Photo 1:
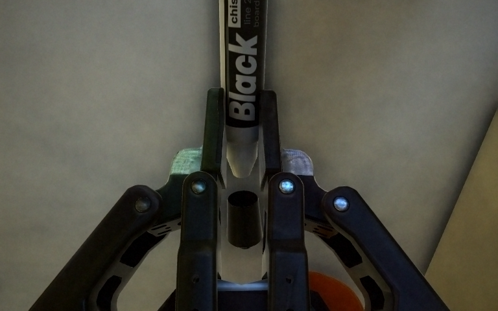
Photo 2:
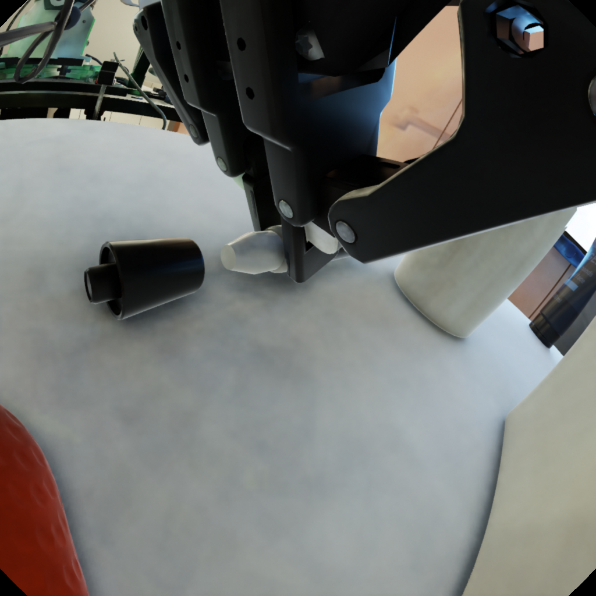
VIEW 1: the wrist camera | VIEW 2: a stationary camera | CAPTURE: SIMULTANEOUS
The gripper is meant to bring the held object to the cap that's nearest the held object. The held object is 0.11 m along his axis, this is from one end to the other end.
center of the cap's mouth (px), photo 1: (242, 198)
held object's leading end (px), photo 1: (241, 173)
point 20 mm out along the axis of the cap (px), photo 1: (240, 162)
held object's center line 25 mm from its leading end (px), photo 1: (242, 125)
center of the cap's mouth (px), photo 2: (189, 265)
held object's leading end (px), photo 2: (228, 257)
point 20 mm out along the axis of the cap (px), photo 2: (240, 256)
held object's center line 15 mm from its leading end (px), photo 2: (262, 251)
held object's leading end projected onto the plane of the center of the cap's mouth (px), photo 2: (189, 264)
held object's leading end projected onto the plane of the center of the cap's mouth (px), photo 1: (242, 199)

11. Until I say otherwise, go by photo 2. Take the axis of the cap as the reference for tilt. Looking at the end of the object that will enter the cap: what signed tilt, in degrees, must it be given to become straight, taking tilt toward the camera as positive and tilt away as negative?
4°

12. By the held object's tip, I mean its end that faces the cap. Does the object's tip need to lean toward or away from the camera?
It needs to lean toward the camera.

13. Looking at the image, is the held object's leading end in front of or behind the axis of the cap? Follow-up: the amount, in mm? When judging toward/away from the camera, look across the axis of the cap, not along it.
0.3 mm in front
